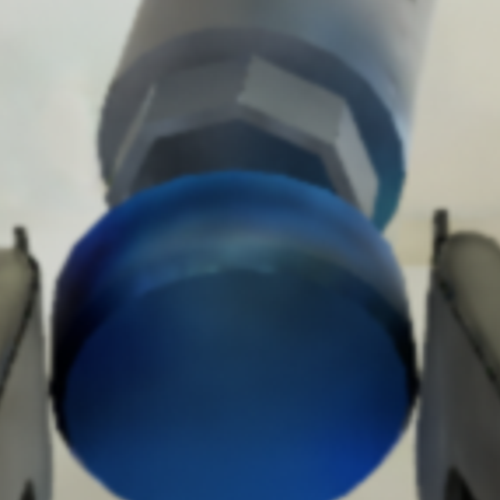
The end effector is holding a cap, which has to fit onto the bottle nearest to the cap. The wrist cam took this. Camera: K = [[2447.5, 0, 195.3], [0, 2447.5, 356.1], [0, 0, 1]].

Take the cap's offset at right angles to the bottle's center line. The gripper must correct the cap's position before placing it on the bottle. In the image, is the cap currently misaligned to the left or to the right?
To the right

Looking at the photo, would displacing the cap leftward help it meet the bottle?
Yes

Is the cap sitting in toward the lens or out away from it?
in

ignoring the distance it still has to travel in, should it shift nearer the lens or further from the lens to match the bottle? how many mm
further from the lens, 2.0 mm

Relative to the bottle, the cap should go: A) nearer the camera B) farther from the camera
B

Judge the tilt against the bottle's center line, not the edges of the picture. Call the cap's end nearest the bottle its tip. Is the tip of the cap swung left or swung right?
It's swung left.

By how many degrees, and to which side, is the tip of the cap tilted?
11.9° to the left
